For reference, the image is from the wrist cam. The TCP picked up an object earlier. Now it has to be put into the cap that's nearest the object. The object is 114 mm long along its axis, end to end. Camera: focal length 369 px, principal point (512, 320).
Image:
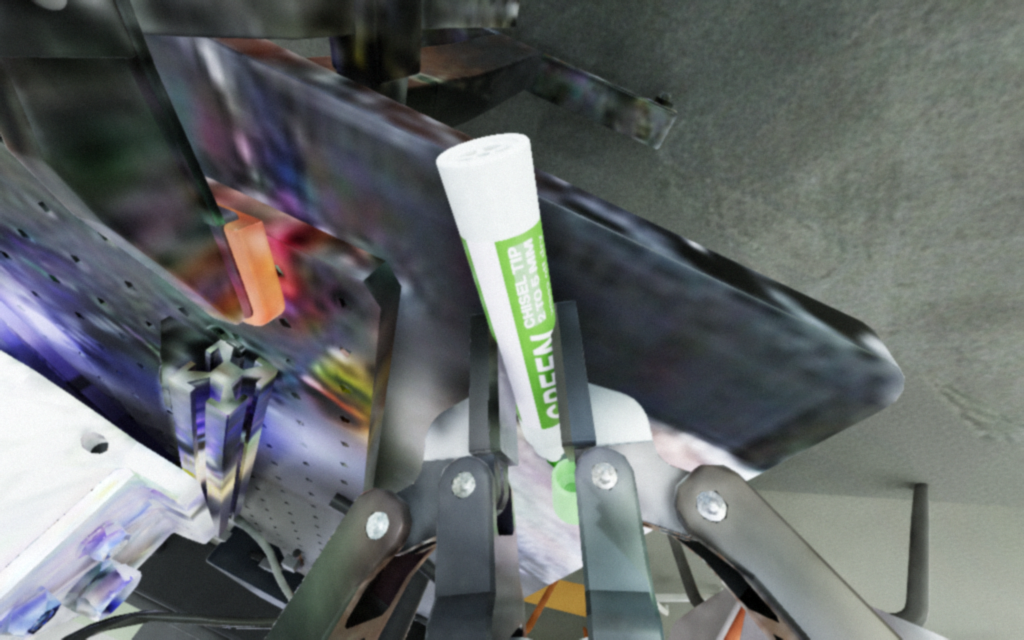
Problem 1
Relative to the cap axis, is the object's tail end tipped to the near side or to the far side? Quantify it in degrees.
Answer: 2° to the near side

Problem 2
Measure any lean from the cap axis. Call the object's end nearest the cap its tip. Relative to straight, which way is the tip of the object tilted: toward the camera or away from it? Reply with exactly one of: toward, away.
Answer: away

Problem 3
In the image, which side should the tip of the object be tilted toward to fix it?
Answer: Left

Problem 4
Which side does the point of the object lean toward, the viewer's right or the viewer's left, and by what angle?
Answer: The viewer's right, 4°

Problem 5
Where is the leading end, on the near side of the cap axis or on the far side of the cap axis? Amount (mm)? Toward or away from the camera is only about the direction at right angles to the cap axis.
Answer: 2.8 mm to the near side

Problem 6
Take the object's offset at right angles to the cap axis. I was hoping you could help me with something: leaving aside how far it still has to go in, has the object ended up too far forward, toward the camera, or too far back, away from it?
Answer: forward

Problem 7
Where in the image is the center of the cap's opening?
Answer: (572, 476)

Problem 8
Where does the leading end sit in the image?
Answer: (553, 461)

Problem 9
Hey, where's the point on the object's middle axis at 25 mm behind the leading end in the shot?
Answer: (544, 423)

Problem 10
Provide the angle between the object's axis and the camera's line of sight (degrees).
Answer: 30

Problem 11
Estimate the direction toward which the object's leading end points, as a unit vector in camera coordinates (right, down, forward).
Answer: [0.20, 0.76, 0.61]

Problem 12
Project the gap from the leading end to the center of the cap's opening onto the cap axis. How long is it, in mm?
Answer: 15.5 mm

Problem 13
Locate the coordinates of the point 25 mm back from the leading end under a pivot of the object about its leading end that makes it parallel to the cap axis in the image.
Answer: (550, 420)

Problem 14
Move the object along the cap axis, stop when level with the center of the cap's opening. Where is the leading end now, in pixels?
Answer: (555, 483)
